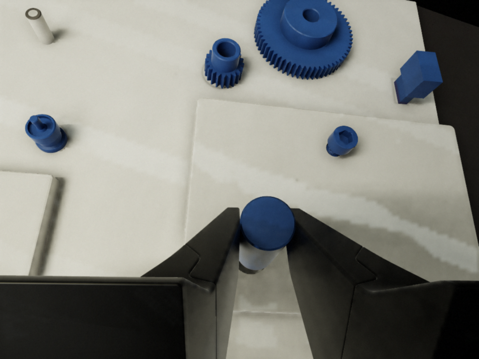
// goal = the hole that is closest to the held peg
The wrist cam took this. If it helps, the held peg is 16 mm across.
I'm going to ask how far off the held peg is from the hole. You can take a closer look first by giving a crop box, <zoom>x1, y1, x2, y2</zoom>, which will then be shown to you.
<zoom>190, 190, 320, 320</zoom>
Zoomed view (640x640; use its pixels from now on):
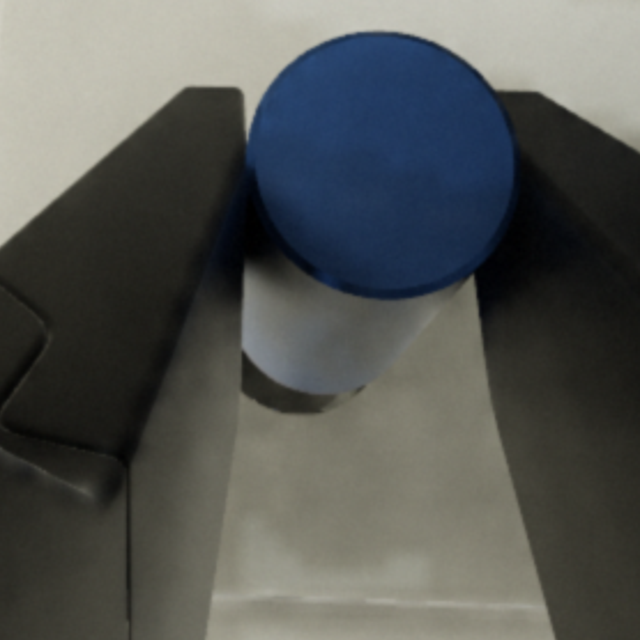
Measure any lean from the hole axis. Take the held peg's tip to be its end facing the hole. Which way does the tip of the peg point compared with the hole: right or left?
Right
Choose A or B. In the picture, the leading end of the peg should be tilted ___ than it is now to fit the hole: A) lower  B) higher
B
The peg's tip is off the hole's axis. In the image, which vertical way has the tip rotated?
Down
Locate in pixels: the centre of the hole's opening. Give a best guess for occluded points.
(300, 319)
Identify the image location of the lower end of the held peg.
(321, 299)
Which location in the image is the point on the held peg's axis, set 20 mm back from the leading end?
(341, 255)
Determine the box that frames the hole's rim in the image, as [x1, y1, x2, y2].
[210, 230, 388, 412]
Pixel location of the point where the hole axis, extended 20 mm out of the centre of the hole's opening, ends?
(342, 290)
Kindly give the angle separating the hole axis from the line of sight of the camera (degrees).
12°
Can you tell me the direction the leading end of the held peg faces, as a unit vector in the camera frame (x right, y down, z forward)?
[-0.03, 0.37, 0.93]
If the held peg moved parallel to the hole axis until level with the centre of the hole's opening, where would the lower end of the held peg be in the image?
(295, 318)
